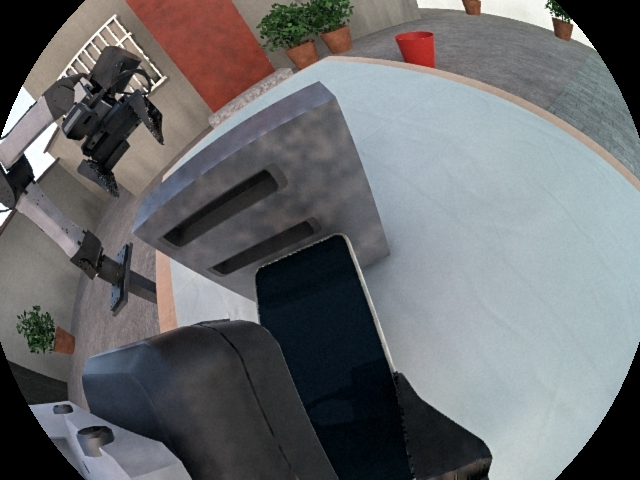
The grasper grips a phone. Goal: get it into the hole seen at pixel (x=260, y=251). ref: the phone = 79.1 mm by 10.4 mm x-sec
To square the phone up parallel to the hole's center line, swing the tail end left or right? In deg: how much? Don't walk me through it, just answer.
0°

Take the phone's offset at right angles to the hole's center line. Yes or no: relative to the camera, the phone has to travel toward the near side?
Yes

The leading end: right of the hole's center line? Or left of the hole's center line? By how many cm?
right, 2.77 cm

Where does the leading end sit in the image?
(297, 252)

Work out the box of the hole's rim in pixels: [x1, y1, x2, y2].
[212, 222, 314, 274]

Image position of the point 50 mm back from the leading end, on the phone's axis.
(311, 314)

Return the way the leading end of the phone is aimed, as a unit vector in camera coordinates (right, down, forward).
[-0.22, -0.78, 0.59]

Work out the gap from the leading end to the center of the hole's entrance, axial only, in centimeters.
0.14 cm

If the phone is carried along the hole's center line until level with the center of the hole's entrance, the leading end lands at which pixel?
(297, 251)

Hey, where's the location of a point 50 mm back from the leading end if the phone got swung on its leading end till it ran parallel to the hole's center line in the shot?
(312, 314)

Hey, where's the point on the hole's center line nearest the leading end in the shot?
(260, 252)

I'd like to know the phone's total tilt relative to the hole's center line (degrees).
0°
